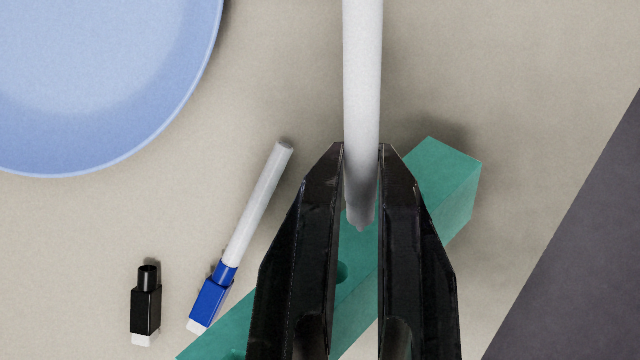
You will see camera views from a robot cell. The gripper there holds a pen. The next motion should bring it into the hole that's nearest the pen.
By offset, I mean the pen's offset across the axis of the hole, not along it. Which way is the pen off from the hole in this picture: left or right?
right

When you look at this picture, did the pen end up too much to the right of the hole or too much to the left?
right

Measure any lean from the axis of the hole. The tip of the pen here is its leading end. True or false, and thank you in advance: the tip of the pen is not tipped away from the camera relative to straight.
True

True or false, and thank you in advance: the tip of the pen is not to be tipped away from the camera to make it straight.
False
